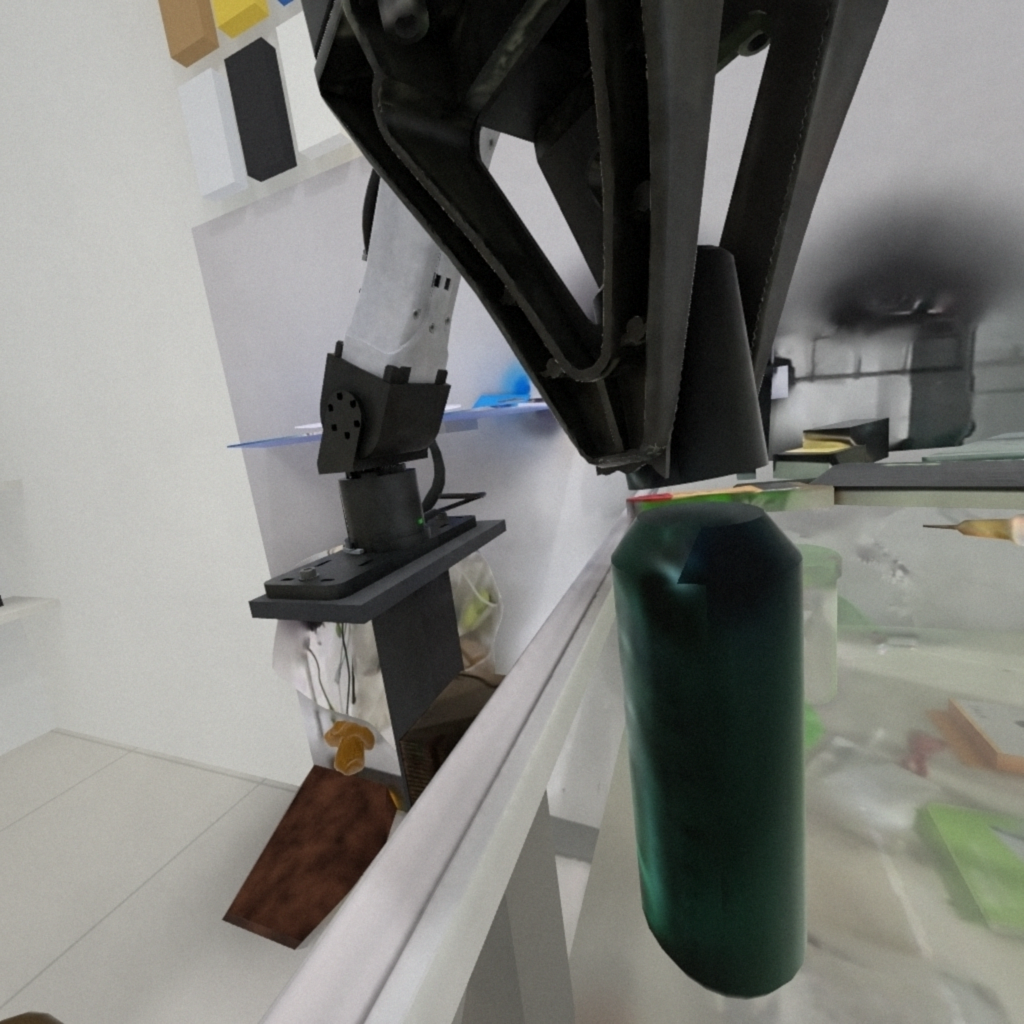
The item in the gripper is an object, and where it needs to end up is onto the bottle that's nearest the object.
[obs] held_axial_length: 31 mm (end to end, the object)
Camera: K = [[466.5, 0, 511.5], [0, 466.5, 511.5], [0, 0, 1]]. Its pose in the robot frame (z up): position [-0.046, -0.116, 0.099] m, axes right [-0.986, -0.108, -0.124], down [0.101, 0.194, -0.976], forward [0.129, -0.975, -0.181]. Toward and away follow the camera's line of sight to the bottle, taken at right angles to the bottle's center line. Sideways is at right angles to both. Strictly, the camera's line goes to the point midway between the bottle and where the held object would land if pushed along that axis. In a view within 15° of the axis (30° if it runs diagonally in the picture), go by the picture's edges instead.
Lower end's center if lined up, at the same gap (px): (695, 477)
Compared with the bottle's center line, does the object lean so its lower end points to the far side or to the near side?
Near side
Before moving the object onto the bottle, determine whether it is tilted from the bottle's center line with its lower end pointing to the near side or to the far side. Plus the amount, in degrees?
4° to the near side
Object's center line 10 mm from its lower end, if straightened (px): (691, 413)
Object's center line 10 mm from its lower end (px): (683, 414)
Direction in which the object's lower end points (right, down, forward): [0.21, 0.98, 0.07]
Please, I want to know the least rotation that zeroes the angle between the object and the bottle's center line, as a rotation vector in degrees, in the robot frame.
[-6, -5, 0]
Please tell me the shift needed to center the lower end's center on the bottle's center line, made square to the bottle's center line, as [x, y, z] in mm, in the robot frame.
[0.0, 0.7, 0.0]
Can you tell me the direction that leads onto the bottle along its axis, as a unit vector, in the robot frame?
[0.00, 0.00, -1.00]
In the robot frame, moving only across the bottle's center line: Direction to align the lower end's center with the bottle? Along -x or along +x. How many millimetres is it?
0.0 mm
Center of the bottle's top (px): (697, 513)
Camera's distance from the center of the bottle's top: 8.0 cm
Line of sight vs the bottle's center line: 78°
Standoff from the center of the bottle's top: 5.8 mm
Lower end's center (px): (694, 476)
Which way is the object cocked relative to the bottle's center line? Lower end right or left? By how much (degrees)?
7° right
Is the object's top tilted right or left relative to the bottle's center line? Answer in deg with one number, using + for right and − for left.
-7
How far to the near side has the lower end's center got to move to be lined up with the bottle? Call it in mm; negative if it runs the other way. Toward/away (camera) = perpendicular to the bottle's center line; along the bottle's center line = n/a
0.6
